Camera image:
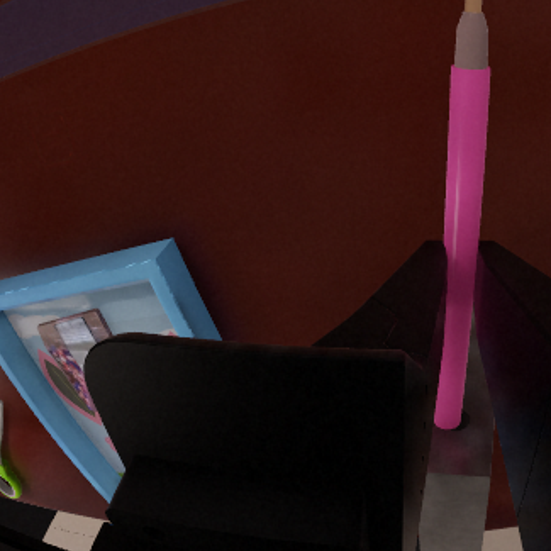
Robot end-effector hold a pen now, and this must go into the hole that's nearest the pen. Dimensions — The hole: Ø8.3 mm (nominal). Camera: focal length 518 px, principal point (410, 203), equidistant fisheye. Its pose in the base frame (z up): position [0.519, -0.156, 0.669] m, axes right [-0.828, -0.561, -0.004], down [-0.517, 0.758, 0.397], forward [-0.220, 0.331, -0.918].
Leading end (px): (446, 419)
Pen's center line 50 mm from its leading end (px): (460, 256)
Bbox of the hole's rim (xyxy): [439, 408, 470, 431]
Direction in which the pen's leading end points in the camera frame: [-0.02, 0.91, 0.41]
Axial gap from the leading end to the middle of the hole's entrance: 2 mm
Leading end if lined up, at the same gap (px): (454, 414)
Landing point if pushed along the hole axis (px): (446, 424)
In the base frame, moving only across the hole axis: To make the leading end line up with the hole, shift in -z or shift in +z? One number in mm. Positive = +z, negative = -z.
-2
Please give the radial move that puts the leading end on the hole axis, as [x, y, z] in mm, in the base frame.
[-1.7, -1.3, -1.7]
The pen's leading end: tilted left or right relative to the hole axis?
Left
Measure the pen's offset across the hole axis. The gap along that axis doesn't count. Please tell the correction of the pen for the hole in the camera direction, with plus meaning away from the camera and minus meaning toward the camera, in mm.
+2 mm
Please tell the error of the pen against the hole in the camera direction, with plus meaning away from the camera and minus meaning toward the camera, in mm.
-2 mm
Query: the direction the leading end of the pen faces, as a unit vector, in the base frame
[-0.55, 0.84, -0.01]
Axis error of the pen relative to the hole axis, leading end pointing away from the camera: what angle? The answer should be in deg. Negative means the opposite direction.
+1
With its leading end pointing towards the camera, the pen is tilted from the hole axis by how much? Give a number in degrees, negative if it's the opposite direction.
-1
